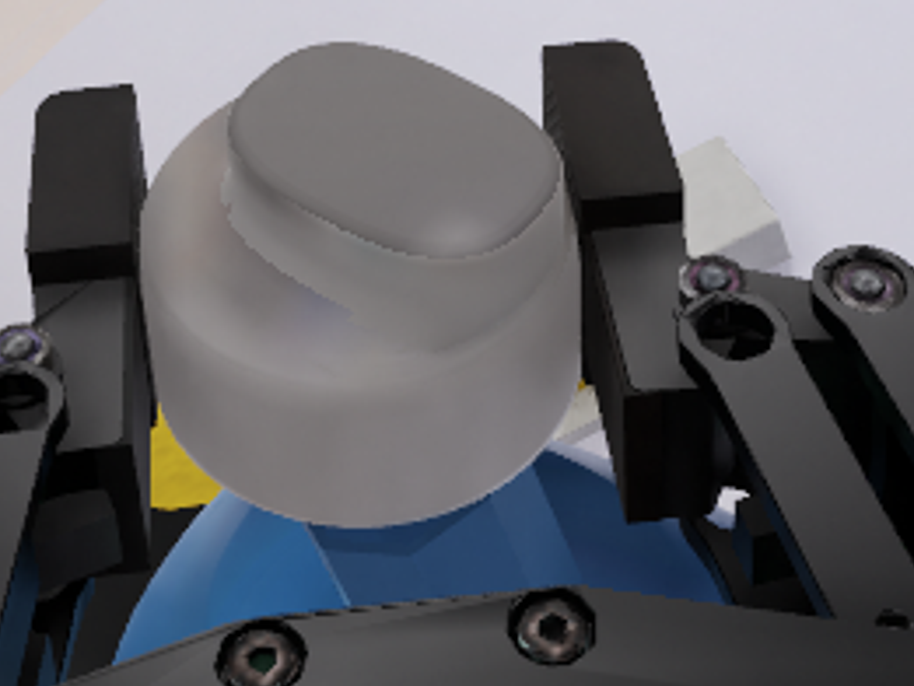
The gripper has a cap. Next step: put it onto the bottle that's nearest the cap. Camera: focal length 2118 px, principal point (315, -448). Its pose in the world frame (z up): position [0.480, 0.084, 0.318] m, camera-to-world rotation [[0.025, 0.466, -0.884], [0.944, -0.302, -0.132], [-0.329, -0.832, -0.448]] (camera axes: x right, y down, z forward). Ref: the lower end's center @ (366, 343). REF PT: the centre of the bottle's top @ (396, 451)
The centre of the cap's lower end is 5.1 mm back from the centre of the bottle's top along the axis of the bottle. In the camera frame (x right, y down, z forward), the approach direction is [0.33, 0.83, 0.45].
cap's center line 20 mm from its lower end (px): (351, 151)
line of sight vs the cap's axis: 42°
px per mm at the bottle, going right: 13.2
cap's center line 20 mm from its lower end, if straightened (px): (280, 163)
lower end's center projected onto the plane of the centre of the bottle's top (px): (386, 385)
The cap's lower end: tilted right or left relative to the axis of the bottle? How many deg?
left, 15°
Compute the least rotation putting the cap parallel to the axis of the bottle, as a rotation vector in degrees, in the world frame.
[15, 0, 0]
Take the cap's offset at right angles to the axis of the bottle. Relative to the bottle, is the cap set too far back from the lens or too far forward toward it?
Too far back from the lens, 6 mm.
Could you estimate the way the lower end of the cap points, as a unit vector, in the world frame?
[0.00, -0.26, -0.96]
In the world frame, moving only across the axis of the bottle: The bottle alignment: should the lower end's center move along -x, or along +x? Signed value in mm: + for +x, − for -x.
6
